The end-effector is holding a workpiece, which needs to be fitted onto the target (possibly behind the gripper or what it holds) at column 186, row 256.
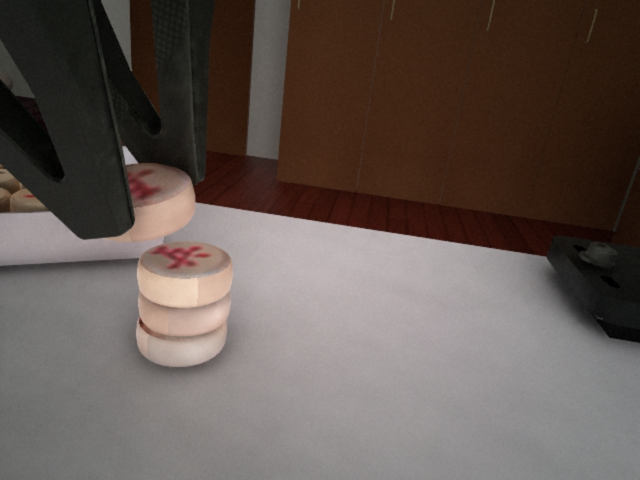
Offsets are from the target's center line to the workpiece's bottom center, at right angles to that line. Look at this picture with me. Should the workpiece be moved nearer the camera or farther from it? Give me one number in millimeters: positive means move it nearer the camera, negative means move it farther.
-9.1 mm

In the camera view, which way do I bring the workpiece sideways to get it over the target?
To the right

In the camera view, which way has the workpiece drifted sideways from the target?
To the left

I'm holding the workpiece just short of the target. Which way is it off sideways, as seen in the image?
Left.

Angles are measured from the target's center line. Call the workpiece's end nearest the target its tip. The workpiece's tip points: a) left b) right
b

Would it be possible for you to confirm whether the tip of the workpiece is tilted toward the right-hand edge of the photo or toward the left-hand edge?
It is tilted toward the right-hand edge.

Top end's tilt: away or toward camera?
toward
